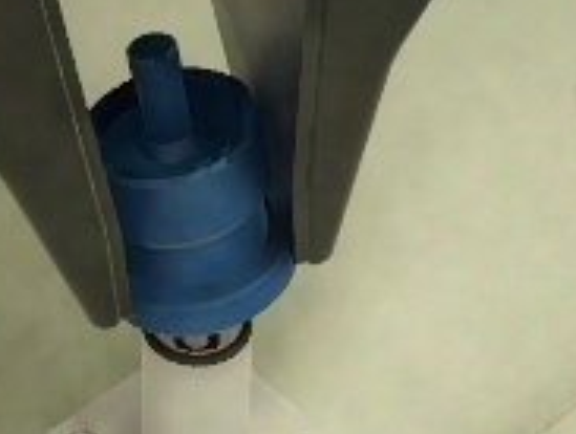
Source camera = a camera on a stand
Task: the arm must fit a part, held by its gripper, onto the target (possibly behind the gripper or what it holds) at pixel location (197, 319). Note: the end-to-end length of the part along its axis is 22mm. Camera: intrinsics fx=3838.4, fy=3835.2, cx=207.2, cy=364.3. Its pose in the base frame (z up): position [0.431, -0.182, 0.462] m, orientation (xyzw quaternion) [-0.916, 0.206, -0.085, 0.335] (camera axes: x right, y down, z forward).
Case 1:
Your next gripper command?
Tilt the part's top 10° right and 6° toward the camera, pivoting on its bottom. Shift the part 1.8 mm toward the camera. Then slide it straight on.

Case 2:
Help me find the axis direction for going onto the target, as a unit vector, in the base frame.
[0.00, 0.00, -1.00]

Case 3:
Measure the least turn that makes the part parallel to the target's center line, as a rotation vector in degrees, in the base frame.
[10, 7, 0]

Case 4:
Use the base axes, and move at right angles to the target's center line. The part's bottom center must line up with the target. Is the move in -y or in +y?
-y

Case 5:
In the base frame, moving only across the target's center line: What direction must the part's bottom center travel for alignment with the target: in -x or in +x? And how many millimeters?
1.1 mm -x

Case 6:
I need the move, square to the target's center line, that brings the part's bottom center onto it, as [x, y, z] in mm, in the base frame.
[-1.1, -1.5, 0.0]
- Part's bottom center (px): (201, 274)
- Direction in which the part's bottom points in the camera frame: [0.16, 0.72, 0.68]
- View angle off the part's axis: 49°
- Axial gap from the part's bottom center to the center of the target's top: 3.1 mm
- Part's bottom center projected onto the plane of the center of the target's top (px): (201, 301)
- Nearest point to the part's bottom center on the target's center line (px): (197, 292)
